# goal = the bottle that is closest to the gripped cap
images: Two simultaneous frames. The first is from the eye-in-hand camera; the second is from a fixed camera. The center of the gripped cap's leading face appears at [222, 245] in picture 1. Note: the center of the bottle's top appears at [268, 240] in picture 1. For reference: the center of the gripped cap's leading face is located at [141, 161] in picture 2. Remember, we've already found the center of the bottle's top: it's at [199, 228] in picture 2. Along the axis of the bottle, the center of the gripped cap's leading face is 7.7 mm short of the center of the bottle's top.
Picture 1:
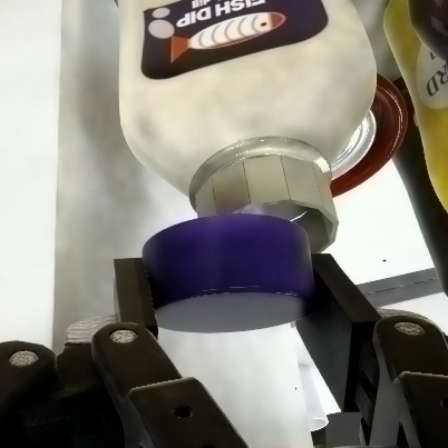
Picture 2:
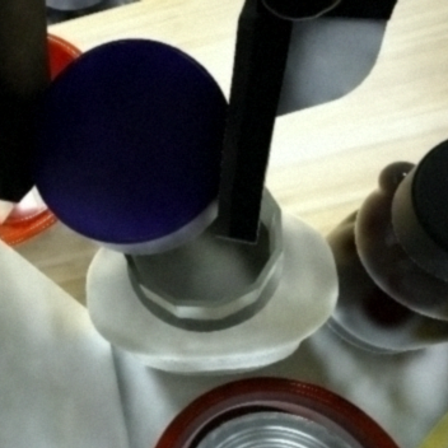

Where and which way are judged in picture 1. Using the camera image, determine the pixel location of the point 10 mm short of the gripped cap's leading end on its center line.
[226, 284]
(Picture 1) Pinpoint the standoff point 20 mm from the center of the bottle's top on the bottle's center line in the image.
[281, 307]
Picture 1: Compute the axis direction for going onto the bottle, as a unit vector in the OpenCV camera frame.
[-0.02, -0.84, 0.55]
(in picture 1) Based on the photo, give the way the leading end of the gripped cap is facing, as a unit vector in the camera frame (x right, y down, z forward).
[-0.03, -0.93, 0.36]
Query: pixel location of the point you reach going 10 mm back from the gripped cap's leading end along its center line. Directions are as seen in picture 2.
[132, 149]
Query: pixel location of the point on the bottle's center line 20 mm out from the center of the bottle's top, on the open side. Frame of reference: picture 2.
[195, 192]
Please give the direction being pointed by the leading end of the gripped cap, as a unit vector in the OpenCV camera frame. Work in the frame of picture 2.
[0.24, 0.13, 0.96]
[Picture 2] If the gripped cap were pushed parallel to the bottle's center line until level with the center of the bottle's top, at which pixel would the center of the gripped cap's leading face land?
[146, 176]
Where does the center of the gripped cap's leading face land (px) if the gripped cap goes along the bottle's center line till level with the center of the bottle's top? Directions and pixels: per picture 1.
[218, 219]
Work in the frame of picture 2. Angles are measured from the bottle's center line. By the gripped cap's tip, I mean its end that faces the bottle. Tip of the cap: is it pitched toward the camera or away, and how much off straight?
Away, 11°
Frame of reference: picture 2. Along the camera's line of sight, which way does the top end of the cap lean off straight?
Toward the camera
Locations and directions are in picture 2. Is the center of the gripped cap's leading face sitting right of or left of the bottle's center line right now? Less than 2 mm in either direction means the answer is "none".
Left
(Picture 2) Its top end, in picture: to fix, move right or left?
right
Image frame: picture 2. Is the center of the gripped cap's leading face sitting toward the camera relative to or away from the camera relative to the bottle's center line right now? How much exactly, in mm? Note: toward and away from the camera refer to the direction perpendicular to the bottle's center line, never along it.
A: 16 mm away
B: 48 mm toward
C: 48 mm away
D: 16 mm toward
A
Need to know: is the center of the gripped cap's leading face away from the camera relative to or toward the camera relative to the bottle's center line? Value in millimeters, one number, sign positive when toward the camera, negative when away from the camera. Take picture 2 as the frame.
-16
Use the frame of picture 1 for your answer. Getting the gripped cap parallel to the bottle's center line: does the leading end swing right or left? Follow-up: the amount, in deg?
Left, 3°
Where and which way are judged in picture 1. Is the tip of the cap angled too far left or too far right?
Too far right
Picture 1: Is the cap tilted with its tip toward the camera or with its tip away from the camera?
It's tilted 12° with its tip toward the camera.
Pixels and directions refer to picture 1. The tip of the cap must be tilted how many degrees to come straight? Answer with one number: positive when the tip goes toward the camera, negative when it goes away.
-12°
